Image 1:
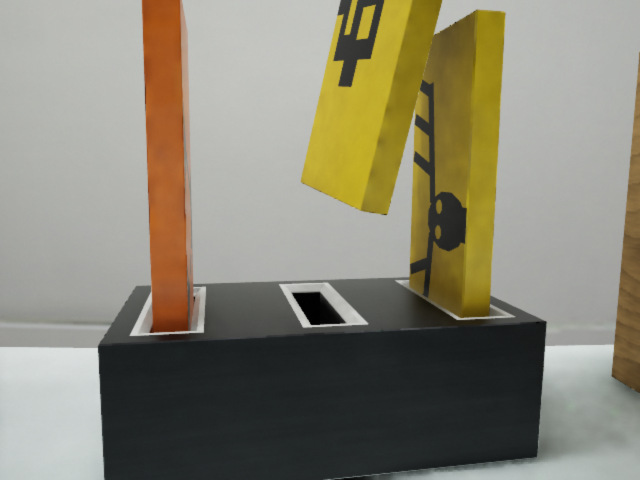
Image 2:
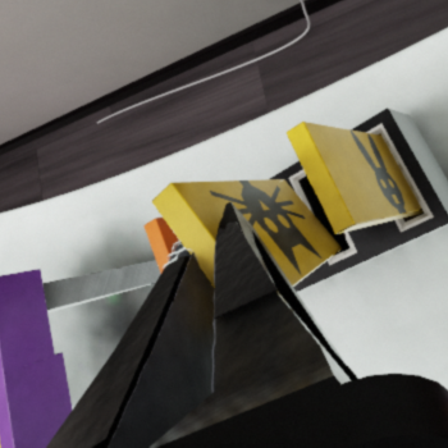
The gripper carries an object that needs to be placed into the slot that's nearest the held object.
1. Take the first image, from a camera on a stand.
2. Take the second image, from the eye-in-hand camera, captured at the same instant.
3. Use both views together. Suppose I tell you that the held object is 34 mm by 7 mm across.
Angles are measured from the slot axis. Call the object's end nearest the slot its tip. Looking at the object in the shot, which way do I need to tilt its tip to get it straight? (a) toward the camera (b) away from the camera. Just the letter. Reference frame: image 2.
a

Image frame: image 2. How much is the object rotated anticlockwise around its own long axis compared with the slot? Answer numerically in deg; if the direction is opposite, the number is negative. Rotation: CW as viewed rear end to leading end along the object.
13

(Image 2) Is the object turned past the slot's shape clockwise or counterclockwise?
counterclockwise

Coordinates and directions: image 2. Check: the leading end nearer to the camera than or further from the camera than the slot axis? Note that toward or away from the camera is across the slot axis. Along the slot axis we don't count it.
Nearer

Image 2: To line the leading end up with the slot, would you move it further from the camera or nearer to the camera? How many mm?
5.0 mm further

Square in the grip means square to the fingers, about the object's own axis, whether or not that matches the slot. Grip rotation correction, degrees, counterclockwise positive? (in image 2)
-13°
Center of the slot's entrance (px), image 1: (317, 301)
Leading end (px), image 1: (339, 197)
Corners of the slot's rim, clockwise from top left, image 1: (285, 285), (322, 284), (358, 322), (310, 324)
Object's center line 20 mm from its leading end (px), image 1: (359, 112)
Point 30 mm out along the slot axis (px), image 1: (318, 178)
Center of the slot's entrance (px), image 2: (321, 213)
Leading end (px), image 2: (305, 218)
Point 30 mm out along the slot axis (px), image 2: (288, 218)
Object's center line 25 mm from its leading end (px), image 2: (288, 224)
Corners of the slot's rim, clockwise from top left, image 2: (293, 179), (312, 168), (352, 249), (331, 259)
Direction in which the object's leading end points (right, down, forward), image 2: [0.37, 0.06, 0.93]
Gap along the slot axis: 25.6 mm
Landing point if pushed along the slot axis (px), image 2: (332, 213)
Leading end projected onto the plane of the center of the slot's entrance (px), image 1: (337, 303)

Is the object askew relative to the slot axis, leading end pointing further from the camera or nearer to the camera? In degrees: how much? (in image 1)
3 degrees further

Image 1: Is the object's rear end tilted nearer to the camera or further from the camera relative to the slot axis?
Nearer
